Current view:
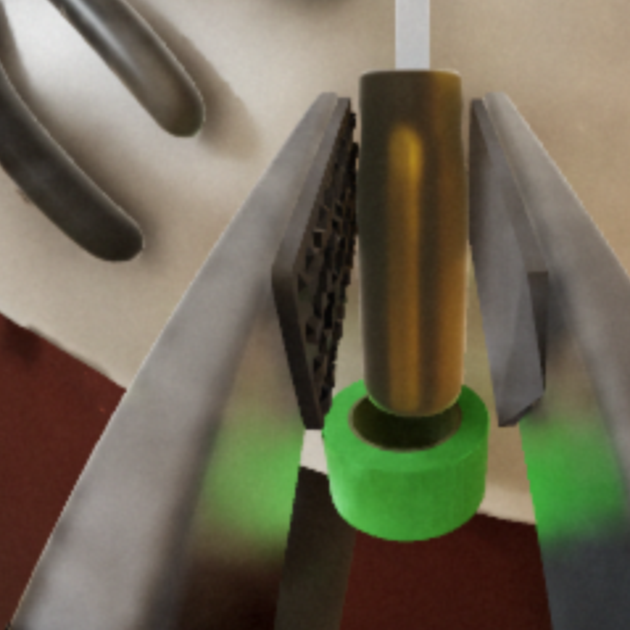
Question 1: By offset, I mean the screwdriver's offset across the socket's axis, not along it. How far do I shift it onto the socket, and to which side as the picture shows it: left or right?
1.9 mm to the left
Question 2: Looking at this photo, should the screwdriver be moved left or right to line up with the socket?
It should be moved left.
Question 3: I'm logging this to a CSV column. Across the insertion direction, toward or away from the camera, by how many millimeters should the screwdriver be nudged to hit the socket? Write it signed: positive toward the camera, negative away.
4.1
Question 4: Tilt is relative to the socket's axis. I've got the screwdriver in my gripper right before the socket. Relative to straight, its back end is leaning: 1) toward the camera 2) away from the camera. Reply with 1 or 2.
2
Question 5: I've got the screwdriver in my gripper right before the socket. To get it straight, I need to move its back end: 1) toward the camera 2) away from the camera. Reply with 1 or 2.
1
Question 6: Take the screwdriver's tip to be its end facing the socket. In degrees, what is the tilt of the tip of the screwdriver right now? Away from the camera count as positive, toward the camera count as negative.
-2°
